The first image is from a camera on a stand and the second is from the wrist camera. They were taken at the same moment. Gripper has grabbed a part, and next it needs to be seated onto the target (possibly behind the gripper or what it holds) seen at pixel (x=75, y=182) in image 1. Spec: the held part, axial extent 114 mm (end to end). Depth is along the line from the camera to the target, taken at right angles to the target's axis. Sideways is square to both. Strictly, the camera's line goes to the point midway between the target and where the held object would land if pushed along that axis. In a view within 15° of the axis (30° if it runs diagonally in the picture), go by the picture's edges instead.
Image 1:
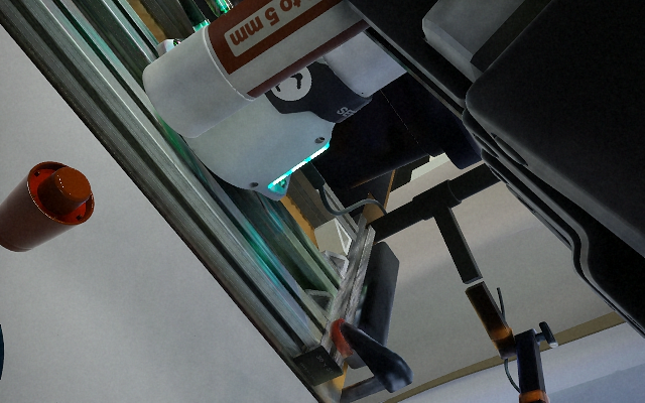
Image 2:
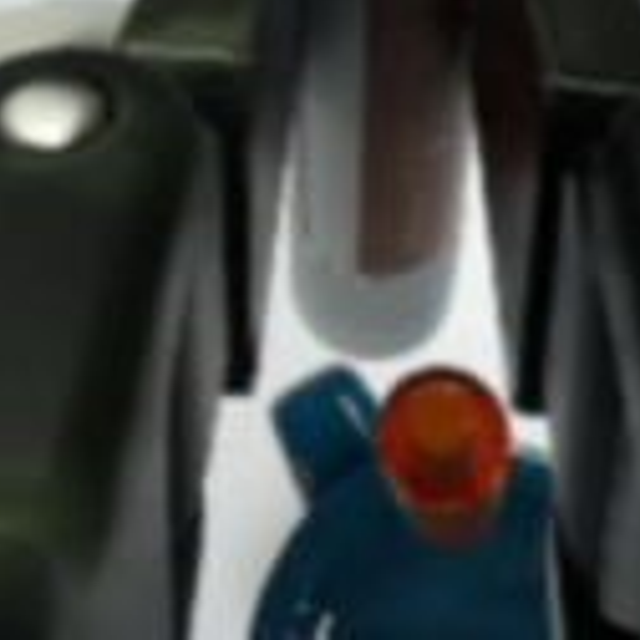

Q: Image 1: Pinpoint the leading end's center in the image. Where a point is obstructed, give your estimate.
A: (172, 102)
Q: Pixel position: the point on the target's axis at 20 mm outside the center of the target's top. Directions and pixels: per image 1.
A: (124, 144)
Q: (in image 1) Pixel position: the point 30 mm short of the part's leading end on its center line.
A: (284, 28)
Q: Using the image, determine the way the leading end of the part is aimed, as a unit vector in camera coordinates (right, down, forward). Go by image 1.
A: [-0.84, 0.45, 0.30]
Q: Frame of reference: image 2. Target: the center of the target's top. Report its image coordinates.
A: (439, 417)
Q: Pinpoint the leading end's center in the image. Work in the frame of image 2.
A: (371, 279)
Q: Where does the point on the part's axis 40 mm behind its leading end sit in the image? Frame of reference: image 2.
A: (383, 49)
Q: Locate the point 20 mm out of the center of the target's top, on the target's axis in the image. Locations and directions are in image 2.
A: (429, 348)
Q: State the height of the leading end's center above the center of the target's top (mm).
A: 41 mm
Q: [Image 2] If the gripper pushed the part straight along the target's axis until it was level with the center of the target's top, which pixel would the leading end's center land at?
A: (401, 435)
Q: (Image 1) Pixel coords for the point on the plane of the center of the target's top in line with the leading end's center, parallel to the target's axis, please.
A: (60, 189)
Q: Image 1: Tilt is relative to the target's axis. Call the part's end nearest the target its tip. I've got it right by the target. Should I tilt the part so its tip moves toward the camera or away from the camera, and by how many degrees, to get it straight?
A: Tip away from the camera, 6°
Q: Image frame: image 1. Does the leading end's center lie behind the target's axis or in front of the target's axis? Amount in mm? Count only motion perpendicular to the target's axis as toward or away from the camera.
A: in front, 5 mm
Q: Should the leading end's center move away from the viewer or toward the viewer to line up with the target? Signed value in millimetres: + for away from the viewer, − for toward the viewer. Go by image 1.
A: 5
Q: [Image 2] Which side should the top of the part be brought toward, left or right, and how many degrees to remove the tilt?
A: Left, 7°
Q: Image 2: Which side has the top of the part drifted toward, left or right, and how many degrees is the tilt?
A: Right, 7°
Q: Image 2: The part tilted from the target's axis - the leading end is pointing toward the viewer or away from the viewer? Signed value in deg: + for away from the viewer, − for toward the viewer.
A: 1
